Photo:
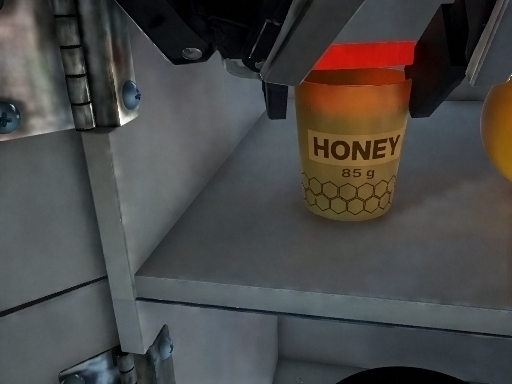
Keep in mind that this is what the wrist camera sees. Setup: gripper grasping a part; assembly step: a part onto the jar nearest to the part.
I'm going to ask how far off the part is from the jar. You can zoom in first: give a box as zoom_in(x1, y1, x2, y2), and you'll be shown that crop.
zoom_in(240, 0, 490, 250)
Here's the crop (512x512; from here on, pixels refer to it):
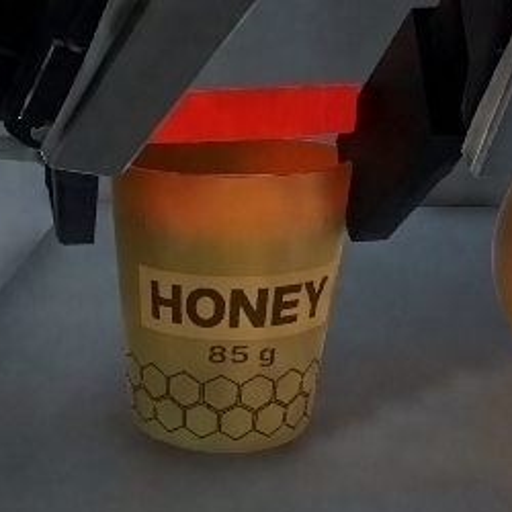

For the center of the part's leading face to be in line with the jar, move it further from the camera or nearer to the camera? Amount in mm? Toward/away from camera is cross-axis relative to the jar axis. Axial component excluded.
Unclear from this view: somewhere between 0.0 mm and 11.0 mm further. I'd look again from closer, or from another side.

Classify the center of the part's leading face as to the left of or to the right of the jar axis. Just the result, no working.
Left

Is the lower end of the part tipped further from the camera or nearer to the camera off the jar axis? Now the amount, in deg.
Nearer, 6°

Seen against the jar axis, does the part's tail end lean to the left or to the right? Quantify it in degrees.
Left, 2°

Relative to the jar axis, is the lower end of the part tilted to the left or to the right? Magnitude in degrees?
Right, 2°

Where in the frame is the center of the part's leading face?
(212, 136)

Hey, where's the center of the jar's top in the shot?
(230, 153)

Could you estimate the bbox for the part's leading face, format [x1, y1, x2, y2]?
[73, 129, 357, 143]

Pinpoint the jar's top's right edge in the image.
(359, 153)

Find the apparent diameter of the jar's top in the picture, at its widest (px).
251 px

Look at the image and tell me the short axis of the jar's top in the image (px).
41 px

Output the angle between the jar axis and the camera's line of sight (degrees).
81°

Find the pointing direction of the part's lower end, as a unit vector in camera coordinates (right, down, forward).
[0.04, 0.96, 0.29]

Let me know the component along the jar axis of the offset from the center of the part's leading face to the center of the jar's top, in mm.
3.5 mm

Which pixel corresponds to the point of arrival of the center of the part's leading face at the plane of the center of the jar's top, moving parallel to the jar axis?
(211, 155)

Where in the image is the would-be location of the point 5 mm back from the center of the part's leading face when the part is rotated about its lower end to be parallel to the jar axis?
(213, 107)
